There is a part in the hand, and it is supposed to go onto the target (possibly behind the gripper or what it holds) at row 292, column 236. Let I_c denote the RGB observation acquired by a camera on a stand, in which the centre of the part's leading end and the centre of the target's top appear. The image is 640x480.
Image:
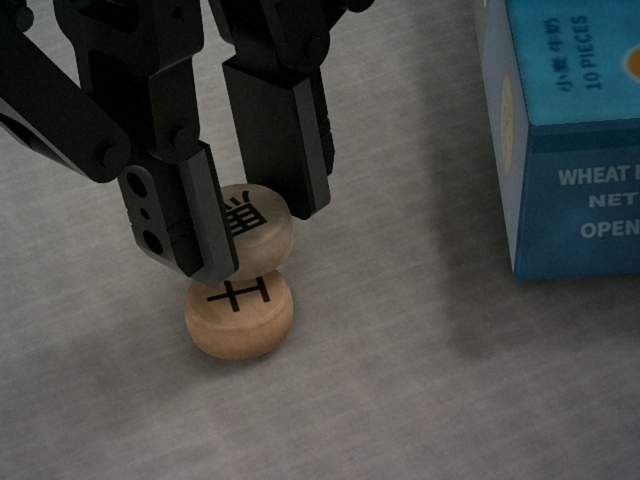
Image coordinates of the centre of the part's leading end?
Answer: (242, 248)
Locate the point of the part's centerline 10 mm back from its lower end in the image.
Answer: (236, 215)
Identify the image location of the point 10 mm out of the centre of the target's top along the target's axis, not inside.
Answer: (230, 260)
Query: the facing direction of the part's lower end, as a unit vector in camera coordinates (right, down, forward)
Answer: [0.11, 0.76, 0.64]
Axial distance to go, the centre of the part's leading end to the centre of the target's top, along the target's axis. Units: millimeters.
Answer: 3.0 mm
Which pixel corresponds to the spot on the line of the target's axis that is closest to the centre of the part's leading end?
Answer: (234, 283)
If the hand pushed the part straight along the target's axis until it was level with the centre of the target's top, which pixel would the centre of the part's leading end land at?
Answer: (244, 258)
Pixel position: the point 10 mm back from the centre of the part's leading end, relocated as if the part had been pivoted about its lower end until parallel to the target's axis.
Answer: (237, 216)
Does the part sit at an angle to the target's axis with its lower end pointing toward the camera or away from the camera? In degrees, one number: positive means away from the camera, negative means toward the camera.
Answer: -1
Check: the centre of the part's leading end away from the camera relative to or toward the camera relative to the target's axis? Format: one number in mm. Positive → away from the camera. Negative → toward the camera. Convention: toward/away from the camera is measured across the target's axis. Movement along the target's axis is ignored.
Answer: +11.8
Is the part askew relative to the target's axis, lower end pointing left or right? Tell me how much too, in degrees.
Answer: Right, 1°
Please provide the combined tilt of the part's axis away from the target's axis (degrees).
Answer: 1°
